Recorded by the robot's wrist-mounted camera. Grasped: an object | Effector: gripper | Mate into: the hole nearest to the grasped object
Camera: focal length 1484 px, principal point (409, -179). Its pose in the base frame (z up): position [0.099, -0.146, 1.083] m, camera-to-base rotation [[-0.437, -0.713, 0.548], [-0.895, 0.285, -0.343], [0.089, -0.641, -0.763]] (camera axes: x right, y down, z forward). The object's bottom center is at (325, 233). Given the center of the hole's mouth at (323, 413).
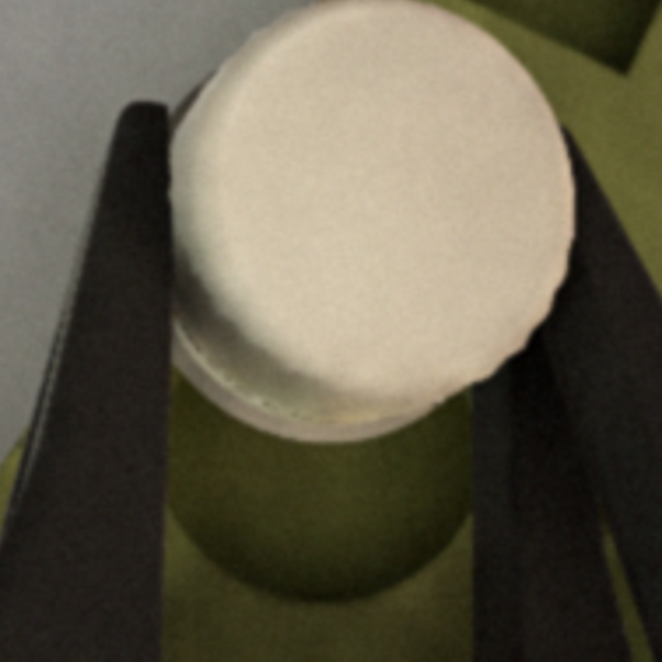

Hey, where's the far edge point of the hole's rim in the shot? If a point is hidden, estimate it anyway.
(342, 251)

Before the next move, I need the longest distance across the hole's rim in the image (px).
353 px

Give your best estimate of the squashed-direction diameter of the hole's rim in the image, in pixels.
342 px

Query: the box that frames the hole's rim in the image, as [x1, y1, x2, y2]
[151, 250, 494, 602]

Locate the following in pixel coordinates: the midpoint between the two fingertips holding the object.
(332, 143)

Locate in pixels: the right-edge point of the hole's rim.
(494, 432)

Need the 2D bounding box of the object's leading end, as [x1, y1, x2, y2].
[130, 46, 507, 442]

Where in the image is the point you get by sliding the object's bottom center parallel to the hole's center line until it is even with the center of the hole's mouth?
(311, 364)

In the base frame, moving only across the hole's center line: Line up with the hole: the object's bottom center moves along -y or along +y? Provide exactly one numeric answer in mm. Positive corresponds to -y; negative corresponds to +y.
-1

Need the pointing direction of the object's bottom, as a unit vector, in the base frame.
[0.30, 0.09, -0.95]

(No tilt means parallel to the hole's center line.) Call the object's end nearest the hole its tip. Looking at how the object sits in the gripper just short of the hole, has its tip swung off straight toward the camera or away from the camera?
Its tip has swung 12° away from the camera.

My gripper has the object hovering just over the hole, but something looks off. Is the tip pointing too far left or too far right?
Too far left.

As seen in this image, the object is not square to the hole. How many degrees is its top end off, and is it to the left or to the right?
13 degrees, to the right

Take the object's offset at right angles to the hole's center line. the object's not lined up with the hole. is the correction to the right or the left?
to the right

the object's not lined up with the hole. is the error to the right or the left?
to the left

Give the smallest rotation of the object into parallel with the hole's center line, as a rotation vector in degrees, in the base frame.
[-5, 17, 0]

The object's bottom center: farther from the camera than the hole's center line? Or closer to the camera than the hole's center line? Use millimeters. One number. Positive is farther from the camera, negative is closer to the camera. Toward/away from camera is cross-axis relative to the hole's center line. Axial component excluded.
5

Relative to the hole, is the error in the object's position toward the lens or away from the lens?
Away from the lens

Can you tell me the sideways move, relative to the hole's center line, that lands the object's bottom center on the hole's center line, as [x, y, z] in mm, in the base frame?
[-4.9, 0.8, 0.0]
